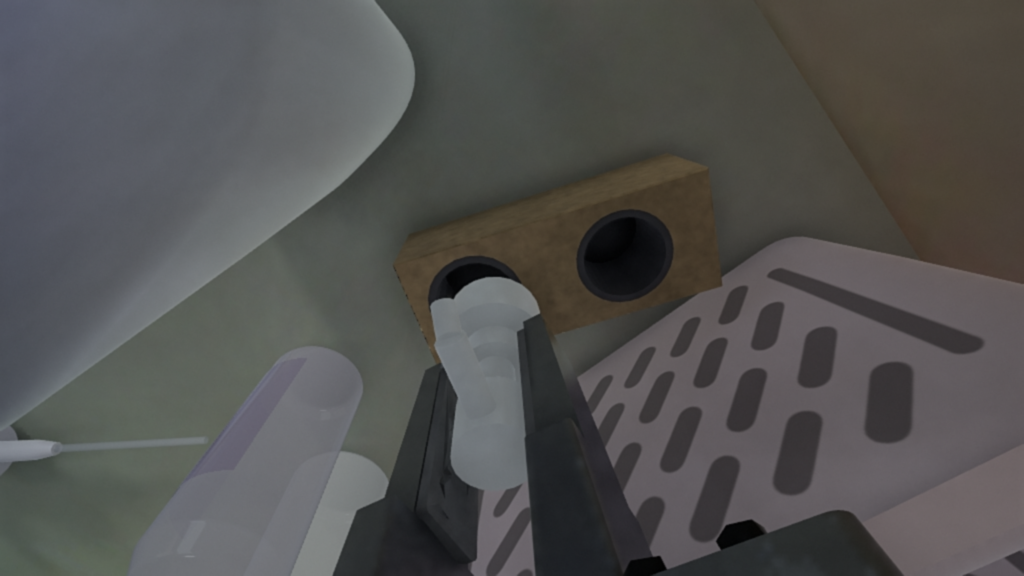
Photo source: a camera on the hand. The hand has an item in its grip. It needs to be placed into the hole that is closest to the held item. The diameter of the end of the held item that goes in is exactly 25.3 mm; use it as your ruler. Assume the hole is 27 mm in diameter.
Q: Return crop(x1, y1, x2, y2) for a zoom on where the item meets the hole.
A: crop(350, 90, 760, 500)
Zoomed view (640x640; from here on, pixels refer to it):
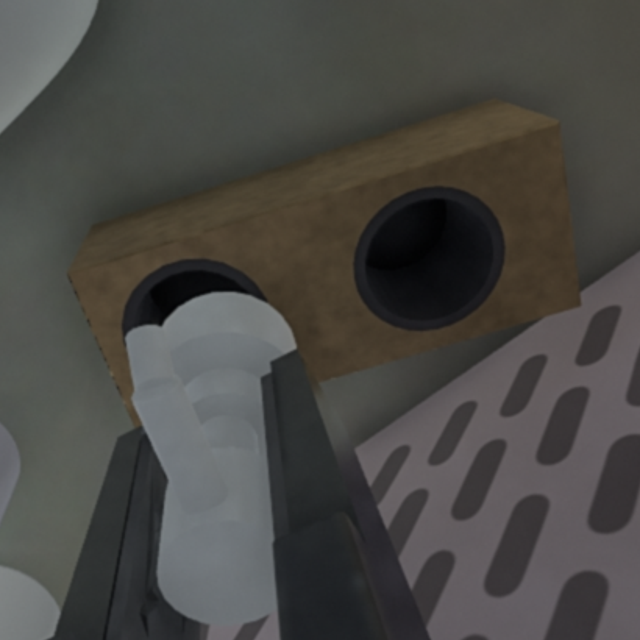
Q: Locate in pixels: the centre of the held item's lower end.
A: (225, 355)
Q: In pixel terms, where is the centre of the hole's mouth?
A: (198, 331)
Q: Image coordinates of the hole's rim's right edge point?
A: (263, 330)
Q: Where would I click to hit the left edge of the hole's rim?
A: (132, 331)
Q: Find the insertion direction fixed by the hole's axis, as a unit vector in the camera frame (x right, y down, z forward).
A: [-0.06, -0.40, 0.92]
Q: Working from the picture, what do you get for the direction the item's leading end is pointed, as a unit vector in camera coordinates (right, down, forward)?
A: [-0.03, -0.39, 0.92]
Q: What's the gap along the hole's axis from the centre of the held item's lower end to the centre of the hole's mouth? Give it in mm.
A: 23.2 mm
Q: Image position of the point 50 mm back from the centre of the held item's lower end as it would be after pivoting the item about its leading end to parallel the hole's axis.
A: (235, 563)
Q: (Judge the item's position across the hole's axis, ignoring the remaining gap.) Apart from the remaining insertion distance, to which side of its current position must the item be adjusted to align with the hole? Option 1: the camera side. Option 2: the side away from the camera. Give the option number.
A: 2
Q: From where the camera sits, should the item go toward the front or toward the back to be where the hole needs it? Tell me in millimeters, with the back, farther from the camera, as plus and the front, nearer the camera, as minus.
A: +6.1 mm
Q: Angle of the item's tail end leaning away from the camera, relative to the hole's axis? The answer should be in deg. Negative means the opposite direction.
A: -1
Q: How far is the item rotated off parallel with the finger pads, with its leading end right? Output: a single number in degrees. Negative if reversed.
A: -1
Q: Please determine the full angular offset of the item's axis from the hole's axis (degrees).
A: 2°
